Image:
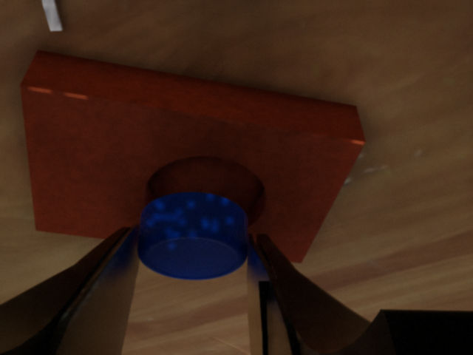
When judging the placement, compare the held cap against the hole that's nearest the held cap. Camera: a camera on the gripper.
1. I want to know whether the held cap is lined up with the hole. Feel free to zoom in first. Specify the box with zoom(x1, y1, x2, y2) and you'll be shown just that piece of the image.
zoom(90, 90, 320, 320)
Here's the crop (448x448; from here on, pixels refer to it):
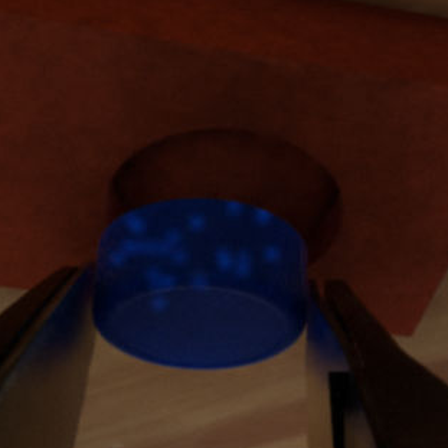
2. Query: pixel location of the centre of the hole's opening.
(224, 214)
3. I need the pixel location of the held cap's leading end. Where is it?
(203, 255)
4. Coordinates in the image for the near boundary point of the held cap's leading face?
(205, 197)
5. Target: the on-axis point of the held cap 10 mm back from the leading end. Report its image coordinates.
(200, 316)
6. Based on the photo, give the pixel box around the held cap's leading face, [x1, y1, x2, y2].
[97, 197, 306, 303]
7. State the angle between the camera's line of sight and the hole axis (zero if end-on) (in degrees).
48°
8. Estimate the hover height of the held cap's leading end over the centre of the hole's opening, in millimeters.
8.3 mm
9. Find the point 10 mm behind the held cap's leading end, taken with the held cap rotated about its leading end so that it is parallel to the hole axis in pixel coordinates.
(199, 311)
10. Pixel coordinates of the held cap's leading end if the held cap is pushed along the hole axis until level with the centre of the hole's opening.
(206, 212)
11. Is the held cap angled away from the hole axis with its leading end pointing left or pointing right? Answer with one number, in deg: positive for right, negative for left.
-1
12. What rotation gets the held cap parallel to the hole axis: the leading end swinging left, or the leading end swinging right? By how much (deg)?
right, 1°
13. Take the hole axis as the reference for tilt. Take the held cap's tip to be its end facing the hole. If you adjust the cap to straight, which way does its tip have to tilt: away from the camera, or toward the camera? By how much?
Away from the camera, 9 degrees
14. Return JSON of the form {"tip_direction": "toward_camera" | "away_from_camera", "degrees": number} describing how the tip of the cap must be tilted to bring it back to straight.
{"tip_direction": "away_from_camera", "degrees": 9}
